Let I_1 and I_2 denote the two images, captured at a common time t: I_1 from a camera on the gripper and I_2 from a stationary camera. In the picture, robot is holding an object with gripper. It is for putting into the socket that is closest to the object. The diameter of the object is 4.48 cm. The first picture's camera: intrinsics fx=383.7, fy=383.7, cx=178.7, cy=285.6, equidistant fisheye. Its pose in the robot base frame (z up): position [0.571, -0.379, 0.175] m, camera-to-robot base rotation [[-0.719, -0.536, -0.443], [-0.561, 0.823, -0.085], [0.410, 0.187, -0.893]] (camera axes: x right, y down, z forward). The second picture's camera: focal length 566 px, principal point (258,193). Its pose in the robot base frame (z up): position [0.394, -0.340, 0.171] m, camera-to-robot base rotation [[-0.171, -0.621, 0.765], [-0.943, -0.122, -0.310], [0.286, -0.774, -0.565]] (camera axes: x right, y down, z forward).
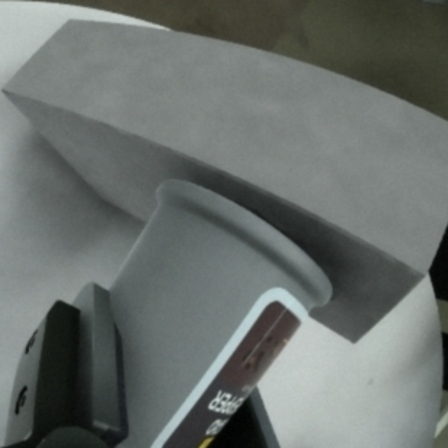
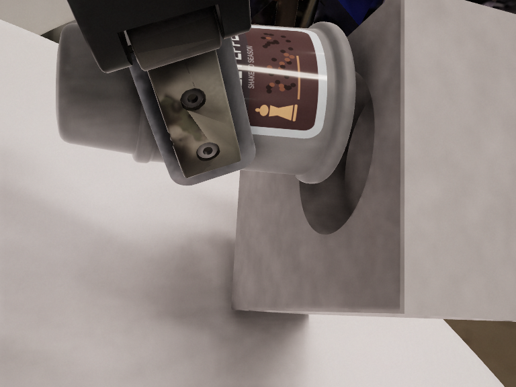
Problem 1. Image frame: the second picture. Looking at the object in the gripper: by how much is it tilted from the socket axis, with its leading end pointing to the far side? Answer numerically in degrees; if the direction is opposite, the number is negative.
0
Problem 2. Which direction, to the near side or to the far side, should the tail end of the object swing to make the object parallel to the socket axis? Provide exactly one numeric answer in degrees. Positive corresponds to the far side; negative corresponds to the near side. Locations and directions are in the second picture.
0
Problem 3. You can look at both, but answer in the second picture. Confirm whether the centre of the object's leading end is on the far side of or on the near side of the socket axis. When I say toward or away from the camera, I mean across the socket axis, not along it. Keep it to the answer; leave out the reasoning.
far side
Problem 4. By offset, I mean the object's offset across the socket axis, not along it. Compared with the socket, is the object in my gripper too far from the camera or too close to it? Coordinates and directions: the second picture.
It's too far from the camera.
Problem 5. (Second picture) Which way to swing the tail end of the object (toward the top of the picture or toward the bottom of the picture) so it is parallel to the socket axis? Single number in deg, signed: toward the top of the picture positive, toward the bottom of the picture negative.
6
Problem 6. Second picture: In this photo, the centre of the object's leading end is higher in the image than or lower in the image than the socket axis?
higher
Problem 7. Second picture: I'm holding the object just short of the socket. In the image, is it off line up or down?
up
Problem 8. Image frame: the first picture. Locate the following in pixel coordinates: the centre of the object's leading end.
(248,237)
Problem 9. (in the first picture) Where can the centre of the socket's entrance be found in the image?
(264,251)
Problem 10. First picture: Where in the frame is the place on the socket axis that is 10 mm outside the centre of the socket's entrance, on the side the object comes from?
(243,283)
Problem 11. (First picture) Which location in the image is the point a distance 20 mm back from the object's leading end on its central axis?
(197,311)
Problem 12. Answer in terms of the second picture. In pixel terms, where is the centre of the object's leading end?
(321,104)
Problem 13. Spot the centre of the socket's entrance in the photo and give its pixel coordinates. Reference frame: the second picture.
(331,152)
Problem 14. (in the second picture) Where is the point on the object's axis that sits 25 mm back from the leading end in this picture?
(236,98)
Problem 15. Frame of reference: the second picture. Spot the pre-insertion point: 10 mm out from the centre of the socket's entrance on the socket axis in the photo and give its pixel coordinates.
(298,147)
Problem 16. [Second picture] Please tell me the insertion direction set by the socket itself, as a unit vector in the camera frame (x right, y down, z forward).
[0.94, 0.12, 0.31]
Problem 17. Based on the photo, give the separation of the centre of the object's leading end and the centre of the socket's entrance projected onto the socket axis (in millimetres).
3.2
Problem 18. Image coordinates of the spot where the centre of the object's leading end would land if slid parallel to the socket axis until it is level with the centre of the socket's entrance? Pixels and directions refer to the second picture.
(331,106)
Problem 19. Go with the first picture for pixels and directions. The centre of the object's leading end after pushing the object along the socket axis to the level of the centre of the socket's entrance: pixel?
(255,226)
